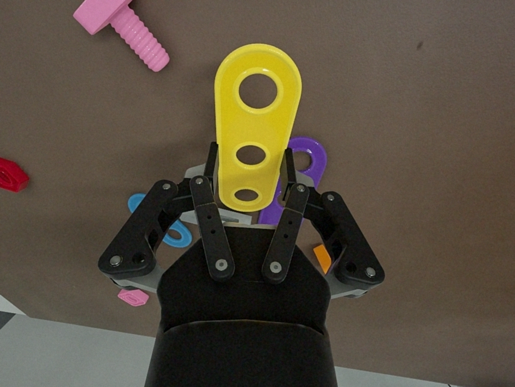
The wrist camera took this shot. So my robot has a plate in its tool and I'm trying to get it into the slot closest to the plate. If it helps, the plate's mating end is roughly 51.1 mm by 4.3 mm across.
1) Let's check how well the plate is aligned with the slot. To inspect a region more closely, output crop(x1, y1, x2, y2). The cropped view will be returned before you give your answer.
crop(90, 10, 390, 310)
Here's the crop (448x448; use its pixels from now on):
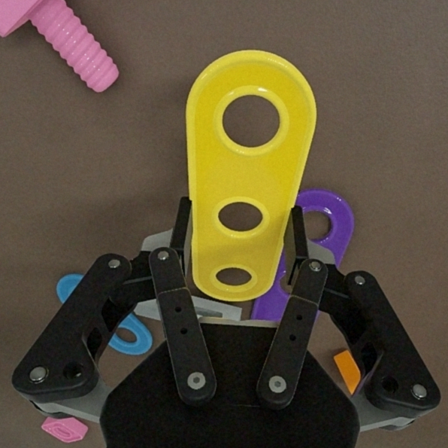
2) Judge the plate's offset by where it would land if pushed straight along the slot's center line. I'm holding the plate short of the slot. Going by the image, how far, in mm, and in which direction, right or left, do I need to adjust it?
31.2 mm, left
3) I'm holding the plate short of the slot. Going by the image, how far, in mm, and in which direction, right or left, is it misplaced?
31.2 mm, right
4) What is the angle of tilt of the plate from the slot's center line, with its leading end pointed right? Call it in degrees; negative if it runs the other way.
-3.3
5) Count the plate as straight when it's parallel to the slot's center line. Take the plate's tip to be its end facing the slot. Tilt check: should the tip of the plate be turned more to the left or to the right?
right
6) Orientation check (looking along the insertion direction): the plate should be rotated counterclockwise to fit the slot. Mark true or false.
False
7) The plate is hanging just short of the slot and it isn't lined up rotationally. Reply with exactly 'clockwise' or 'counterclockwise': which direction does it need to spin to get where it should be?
clockwise
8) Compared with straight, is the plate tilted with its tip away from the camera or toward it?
It's tilted with its tip toward the camera.
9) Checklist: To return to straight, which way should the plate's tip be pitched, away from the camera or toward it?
The tip should be pitched 11.6° away from the camera.
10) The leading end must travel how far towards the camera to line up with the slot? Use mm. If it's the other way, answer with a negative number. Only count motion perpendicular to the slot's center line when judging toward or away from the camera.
-6.5
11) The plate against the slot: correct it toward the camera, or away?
away
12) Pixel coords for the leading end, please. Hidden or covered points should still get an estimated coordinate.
(231, 299)
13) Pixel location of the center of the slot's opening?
(189, 308)
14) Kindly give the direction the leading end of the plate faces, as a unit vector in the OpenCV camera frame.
[-0.10, 0.60, 0.79]
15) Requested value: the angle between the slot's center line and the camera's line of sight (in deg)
20.3 deg
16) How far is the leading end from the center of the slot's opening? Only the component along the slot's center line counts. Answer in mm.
28.1 mm
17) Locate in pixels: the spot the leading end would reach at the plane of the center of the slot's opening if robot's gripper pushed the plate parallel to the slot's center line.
(230, 312)
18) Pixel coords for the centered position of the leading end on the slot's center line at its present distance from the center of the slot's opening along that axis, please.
(185, 295)
